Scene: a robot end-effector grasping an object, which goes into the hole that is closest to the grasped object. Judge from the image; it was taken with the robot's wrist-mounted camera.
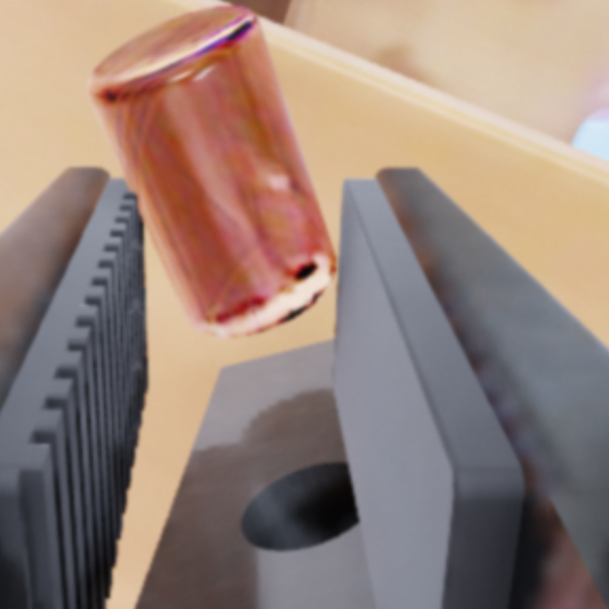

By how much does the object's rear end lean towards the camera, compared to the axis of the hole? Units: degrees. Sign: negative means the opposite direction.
7.7
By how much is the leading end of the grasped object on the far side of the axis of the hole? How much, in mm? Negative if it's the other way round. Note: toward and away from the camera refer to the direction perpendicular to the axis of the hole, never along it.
-4
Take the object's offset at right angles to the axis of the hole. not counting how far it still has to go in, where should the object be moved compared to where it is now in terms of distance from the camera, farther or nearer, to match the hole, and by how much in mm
farther, 4 mm
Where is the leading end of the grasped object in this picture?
(262, 293)
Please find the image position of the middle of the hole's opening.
(309, 504)
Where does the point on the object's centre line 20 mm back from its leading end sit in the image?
(187, 96)
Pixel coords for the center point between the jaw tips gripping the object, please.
(241, 290)
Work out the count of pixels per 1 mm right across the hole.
9.1
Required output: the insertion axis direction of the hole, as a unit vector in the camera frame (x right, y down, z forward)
[0.35, 0.79, 0.50]
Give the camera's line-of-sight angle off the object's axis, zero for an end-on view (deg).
62.1°
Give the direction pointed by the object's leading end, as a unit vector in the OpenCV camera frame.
[0.35, 0.71, 0.61]
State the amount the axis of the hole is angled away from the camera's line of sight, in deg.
59.3°
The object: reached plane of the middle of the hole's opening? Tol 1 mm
no
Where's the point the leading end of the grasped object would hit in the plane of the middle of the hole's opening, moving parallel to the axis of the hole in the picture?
(341, 511)
